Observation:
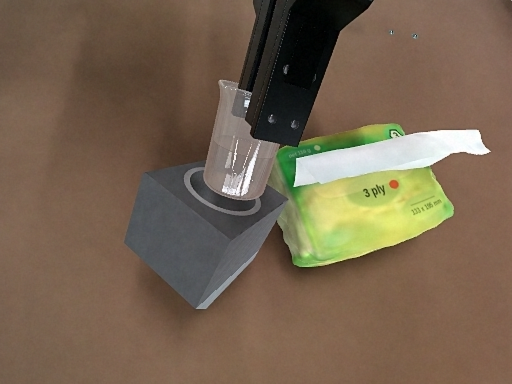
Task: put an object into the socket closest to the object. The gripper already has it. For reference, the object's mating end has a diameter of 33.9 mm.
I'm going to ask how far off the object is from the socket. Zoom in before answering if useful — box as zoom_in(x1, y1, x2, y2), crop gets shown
zoom_in(140, 100, 290, 250)
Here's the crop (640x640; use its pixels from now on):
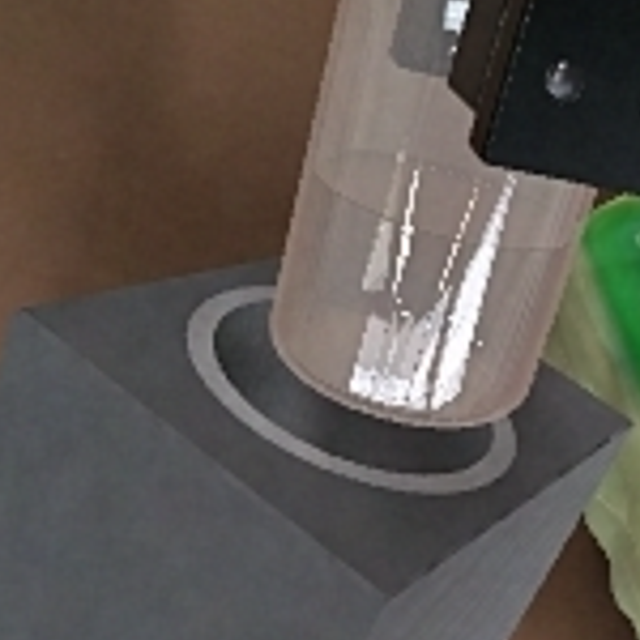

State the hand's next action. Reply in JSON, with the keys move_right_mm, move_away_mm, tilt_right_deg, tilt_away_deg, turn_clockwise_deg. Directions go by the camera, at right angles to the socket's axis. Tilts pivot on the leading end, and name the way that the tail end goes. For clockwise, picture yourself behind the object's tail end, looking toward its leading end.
{"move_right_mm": -3.9, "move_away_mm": 0.3, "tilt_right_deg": 8, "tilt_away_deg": -2, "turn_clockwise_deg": 0}
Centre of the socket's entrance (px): (358, 380)
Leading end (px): (396, 371)
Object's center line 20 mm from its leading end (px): (436, 225)
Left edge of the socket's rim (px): (220, 318)
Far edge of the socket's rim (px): (385, 324)
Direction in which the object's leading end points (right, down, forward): [-0.28, 0.87, 0.41]
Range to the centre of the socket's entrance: 14.6 cm
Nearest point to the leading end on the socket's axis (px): (368, 357)
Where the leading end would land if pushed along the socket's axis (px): (385, 394)
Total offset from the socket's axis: 3.9 mm
